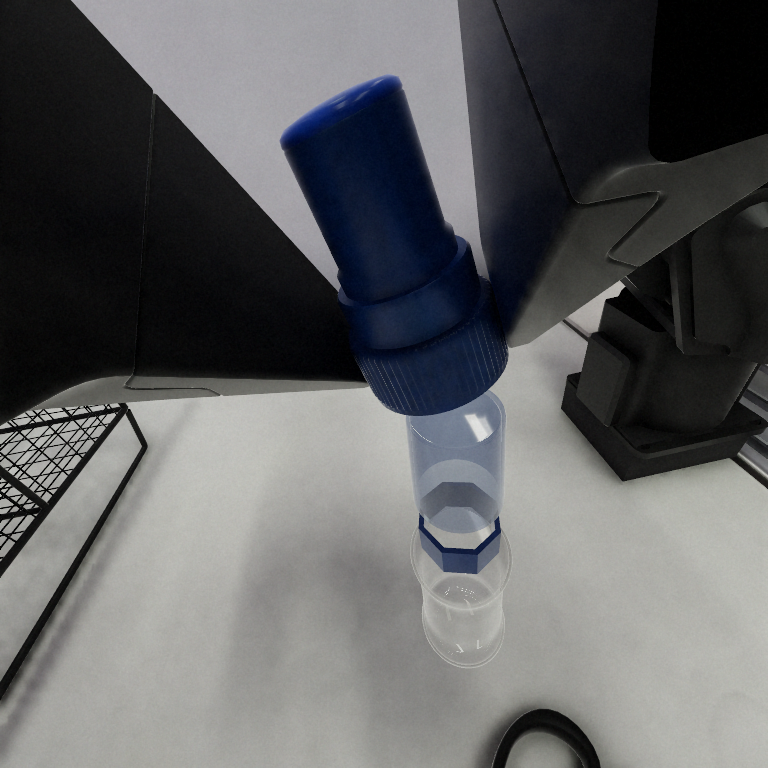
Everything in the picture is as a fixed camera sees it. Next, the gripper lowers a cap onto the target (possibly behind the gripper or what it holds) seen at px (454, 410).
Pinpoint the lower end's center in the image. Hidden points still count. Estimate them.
(437, 366)

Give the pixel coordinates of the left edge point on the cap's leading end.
(375, 382)

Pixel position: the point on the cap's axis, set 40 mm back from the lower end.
(352, 148)

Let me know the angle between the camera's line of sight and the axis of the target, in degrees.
47.2°

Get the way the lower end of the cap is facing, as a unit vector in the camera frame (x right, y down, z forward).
[0.38, 0.72, 0.57]

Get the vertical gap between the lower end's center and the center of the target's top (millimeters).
8 mm

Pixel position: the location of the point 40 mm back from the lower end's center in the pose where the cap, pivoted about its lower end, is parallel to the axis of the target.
(420, 125)

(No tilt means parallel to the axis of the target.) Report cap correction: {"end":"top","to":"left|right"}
{"end":"top","to":"right"}

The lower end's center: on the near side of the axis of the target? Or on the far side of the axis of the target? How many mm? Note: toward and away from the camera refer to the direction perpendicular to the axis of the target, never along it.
Far side, 5 mm

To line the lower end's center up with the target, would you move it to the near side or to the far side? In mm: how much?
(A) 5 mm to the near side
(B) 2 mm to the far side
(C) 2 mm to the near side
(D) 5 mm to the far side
A

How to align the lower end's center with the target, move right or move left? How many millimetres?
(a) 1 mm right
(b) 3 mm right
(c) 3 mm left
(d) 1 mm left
b

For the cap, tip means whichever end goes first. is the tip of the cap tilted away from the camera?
yes

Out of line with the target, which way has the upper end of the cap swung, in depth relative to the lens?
Toward the lens
